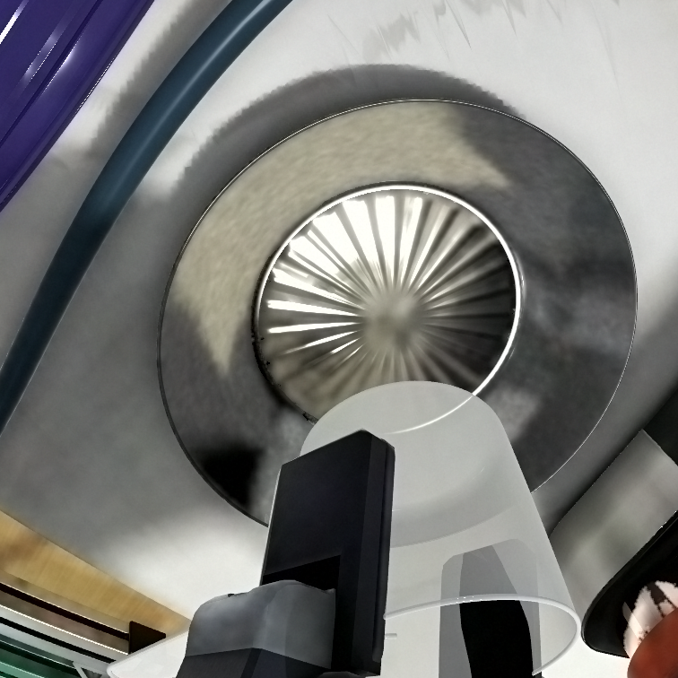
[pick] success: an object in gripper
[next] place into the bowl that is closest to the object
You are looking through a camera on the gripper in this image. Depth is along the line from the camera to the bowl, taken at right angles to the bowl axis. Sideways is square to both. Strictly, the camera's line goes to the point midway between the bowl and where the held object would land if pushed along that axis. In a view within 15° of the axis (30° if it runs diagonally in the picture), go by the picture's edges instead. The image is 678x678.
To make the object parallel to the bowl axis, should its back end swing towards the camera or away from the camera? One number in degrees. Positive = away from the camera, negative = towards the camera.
-8
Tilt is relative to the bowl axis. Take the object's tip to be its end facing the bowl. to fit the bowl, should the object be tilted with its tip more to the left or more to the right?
left
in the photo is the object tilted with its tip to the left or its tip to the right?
right
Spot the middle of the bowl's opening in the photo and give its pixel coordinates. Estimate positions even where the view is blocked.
(421, 361)
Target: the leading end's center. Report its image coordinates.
(401, 452)
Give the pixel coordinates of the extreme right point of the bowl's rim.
(629, 254)
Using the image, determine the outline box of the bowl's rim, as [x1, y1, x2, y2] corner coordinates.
[162, 105, 632, 545]
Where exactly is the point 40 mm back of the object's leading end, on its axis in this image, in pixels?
(435, 623)
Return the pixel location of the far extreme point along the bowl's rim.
(497, 512)
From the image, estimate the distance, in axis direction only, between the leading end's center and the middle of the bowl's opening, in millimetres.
31.8 mm
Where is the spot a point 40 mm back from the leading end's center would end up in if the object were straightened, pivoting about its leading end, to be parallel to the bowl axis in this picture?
(466, 592)
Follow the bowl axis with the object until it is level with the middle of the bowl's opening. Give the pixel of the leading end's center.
(368, 381)
